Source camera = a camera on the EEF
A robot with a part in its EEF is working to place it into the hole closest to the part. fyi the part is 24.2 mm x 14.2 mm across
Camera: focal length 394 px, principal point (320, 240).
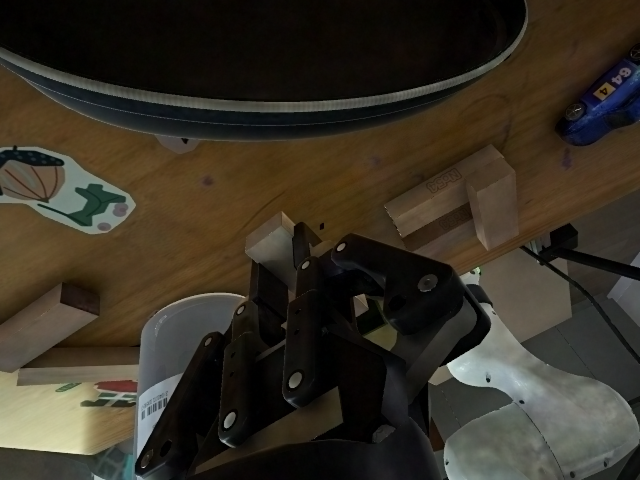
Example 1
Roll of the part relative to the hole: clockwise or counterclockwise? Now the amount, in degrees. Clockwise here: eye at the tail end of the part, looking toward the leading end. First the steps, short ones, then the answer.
Across its leading end, its midline runs from (333, 321) to (366, 301)
Matched to the hole, that would run from (333, 321) to (366, 300)
So it's rolled about 2° clockwise
Answer: clockwise, 2°

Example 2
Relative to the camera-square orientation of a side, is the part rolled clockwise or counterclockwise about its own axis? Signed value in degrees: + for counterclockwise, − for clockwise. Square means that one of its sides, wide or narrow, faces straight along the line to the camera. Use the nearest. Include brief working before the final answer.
Across its leading end, its midline runs from (333, 321) to (366, 301)
Square to the camera, that would run from (336, 326) to (363, 296)
So it's rolled about 24° clockwise
Answer: -24

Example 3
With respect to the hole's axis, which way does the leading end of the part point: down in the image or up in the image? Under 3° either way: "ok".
down

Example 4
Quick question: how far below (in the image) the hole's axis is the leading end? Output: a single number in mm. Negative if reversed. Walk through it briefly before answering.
Leading end at (350, 311), hole at (357, 320)
Gap along the axis ≈ 11.0 mm
Pushed straight in, it lands at (356, 317)
Its miss has a component of 3.8 px up in the image
Scale that way ≈ 1.56 px/mm
Offset = 3.8 / 1.56 = 2.4 mm
Answer: -2.4

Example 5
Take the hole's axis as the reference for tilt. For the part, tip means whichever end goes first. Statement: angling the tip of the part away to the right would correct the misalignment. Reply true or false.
false

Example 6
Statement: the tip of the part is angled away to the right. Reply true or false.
true
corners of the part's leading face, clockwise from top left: (332, 312), (364, 292), (369, 309), (335, 330)
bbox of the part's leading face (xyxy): [332, 292, 369, 330]
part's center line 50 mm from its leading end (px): (296, 261)
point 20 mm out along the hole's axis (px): (345, 310)
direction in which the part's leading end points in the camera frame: [0.61, 0.62, 0.50]
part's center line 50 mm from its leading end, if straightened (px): (312, 278)
